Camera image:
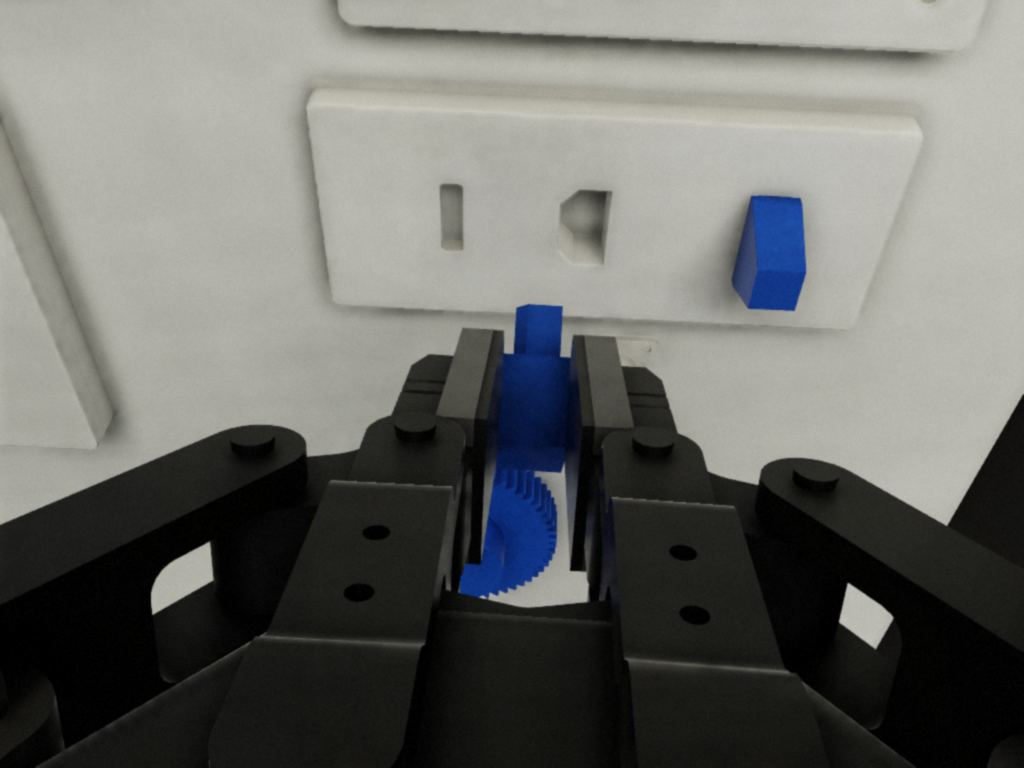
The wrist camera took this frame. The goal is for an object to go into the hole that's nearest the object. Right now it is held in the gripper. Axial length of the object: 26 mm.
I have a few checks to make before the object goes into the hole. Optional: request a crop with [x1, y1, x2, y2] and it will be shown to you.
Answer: [270, 80, 690, 500]
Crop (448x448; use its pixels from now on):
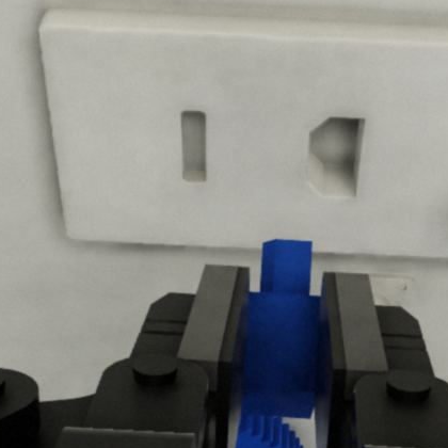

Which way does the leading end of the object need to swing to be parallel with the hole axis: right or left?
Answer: left

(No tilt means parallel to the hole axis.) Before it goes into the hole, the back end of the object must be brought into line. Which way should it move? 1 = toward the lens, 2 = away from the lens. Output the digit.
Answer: 1

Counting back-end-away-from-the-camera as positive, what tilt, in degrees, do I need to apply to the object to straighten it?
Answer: -28 degrees

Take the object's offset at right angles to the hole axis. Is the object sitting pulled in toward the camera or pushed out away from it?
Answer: Pulled in toward the camera, 1 mm.

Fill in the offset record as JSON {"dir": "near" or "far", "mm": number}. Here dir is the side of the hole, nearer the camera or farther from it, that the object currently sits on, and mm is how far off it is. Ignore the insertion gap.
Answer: {"dir": "near", "mm": 1}

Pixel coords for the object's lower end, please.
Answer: [285, 257]

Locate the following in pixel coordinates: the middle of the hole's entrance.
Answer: [333, 159]

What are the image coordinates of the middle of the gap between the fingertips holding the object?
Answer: [281, 346]

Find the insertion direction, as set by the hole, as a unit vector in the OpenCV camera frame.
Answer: [0.05, -0.70, 0.71]

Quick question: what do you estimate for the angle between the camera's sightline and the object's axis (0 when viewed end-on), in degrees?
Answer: 70°

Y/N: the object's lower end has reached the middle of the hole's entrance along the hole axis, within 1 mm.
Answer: no

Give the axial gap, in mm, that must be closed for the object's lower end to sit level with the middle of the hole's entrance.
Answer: 30 mm

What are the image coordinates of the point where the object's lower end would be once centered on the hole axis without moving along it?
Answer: [335, 261]

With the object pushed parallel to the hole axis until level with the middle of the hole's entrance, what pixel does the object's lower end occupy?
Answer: [289, 155]
